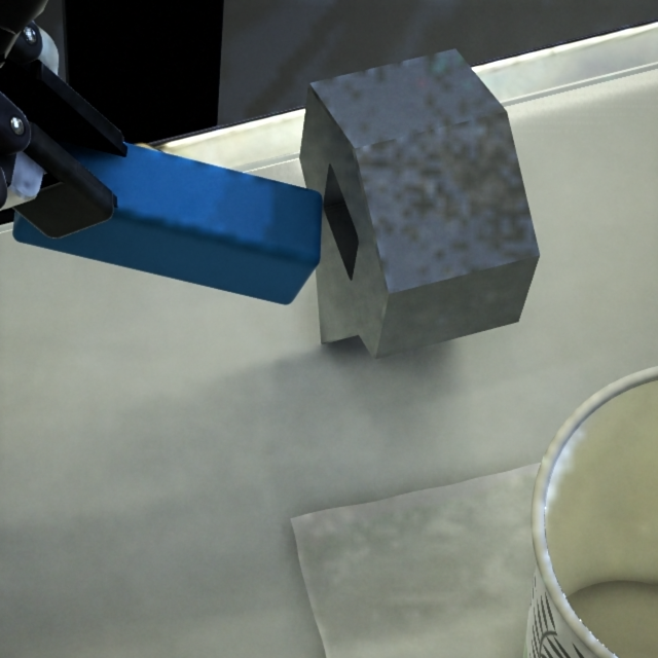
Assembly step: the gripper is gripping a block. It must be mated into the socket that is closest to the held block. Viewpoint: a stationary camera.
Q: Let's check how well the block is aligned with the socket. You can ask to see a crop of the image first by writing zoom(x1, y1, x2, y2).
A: zoom(40, 0, 440, 400)
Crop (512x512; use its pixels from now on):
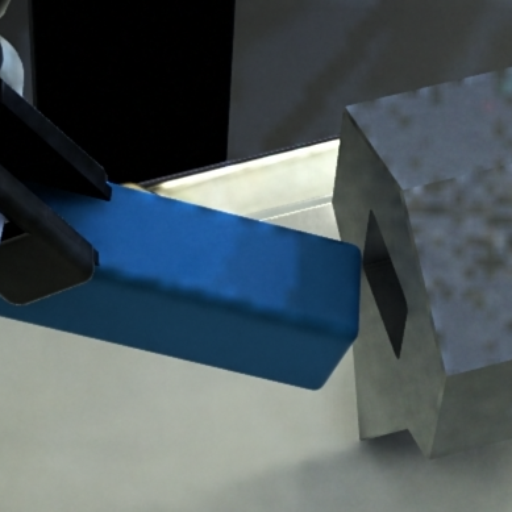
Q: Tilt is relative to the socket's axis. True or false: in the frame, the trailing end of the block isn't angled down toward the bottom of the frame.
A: True
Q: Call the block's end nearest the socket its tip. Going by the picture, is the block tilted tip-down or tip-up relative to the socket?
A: tip-down
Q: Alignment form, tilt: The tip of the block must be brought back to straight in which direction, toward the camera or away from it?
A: The tip must be brought back 6° toward the camera.
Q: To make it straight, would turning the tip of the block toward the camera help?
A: Yes
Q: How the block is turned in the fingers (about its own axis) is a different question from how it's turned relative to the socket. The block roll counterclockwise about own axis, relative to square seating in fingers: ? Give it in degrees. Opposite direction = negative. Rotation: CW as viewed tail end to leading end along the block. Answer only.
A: 2
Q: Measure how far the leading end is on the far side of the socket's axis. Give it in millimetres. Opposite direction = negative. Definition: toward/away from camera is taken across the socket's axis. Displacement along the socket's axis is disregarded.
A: -7.0
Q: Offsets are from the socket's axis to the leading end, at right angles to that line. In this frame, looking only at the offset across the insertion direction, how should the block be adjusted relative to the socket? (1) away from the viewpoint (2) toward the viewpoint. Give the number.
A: 1
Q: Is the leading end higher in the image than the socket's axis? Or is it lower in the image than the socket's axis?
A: lower
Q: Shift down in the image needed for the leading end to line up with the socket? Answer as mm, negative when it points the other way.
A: -5.0
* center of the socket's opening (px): (384, 285)
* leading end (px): (343, 320)
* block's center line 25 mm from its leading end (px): (229, 292)
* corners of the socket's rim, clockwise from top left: (370, 204), (408, 306), (398, 363), (361, 264)
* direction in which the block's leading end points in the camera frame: [0.93, 0.22, 0.29]
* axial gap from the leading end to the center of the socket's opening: 12.0 mm
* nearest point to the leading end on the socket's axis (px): (330, 298)
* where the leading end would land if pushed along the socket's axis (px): (397, 306)
